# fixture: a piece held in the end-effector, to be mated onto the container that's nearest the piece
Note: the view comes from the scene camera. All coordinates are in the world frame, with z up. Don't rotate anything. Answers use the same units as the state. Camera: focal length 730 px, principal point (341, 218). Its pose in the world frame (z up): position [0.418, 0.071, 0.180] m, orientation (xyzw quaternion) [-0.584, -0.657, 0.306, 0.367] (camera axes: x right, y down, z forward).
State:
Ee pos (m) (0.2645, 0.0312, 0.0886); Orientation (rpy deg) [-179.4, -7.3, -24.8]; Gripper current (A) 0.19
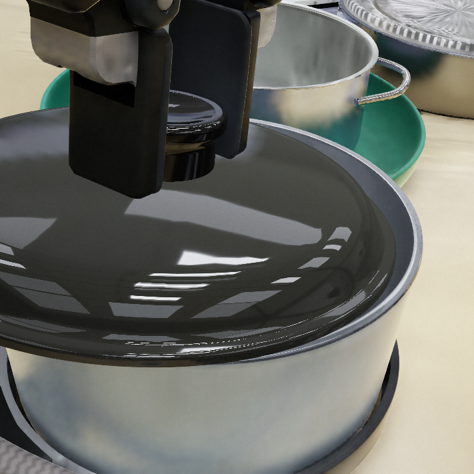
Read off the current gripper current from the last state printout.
0.19 A
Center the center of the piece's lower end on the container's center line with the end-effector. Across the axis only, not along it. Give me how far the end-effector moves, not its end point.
(-0.0242, 0.0095, 0.0000)
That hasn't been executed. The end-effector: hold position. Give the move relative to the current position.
(0.0000, 0.0000, 0.0000)
